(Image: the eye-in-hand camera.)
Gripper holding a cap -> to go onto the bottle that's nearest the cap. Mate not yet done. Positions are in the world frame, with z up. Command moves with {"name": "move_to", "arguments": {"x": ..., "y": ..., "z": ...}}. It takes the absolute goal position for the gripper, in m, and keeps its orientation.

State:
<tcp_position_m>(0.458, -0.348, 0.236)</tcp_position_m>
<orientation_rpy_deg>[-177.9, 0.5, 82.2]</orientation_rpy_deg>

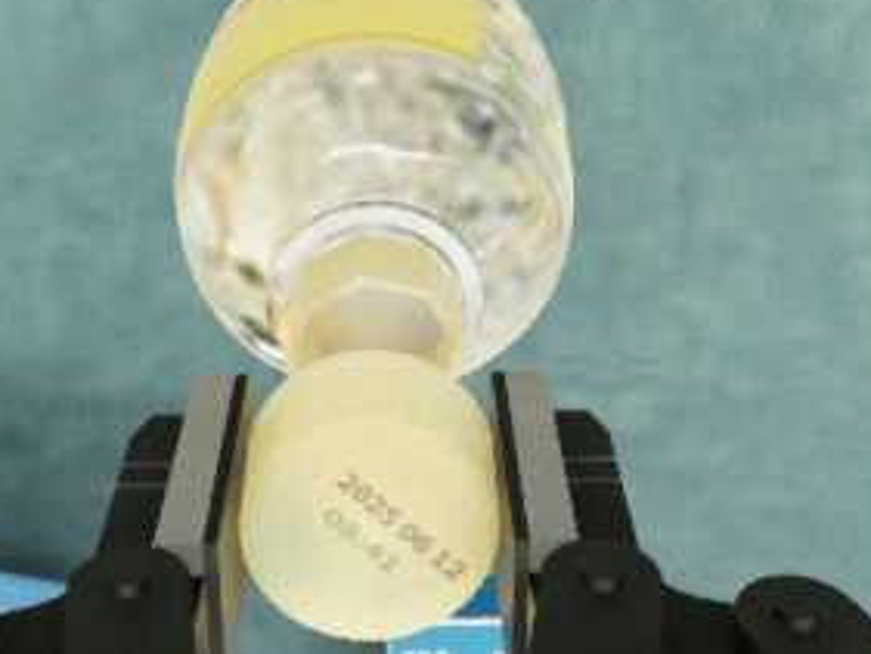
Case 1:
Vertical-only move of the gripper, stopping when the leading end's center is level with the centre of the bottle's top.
{"name": "move_to", "arguments": {"x": 0.458, "y": -0.348, "z": 0.212}}
